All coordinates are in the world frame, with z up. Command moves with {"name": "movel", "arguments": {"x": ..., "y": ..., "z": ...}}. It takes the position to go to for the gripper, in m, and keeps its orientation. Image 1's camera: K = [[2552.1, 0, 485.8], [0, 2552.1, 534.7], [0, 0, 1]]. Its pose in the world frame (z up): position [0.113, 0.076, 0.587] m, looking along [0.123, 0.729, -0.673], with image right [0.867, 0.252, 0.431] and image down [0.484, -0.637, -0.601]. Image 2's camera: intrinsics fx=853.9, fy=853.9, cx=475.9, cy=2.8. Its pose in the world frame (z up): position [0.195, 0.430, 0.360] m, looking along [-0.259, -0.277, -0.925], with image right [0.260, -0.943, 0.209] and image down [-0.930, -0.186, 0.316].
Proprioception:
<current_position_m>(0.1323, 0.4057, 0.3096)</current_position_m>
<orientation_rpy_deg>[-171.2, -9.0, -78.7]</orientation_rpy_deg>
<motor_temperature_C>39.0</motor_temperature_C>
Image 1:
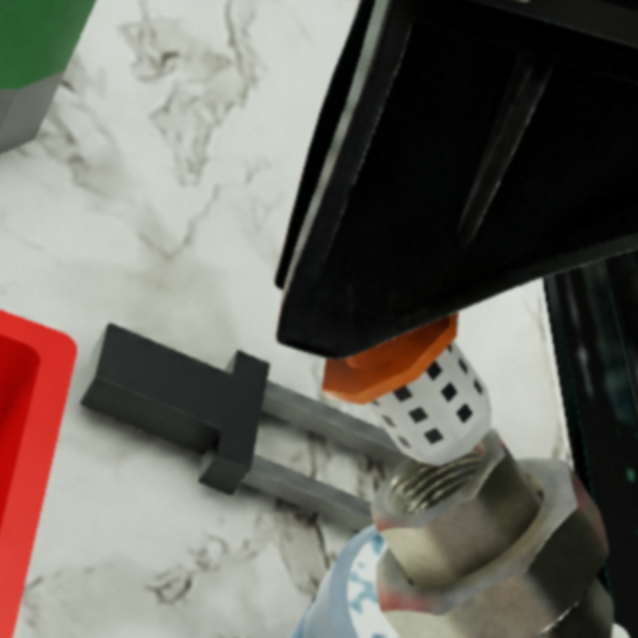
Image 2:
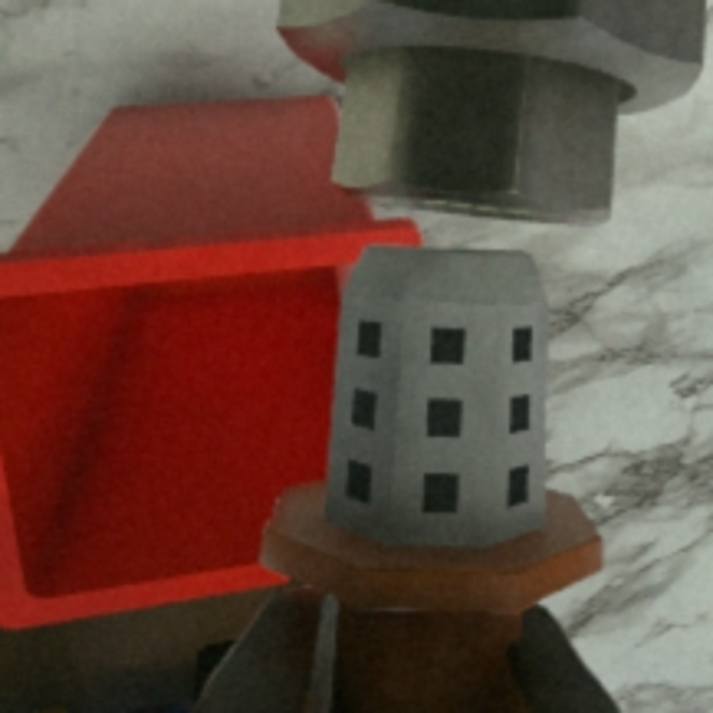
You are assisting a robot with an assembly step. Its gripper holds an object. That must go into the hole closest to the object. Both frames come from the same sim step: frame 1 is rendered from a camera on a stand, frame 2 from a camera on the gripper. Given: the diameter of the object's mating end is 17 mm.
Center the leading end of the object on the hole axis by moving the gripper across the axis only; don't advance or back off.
{"name": "movel", "arguments": {"x": 0.1292, "y": 0.4016, "z": 0.3047}}
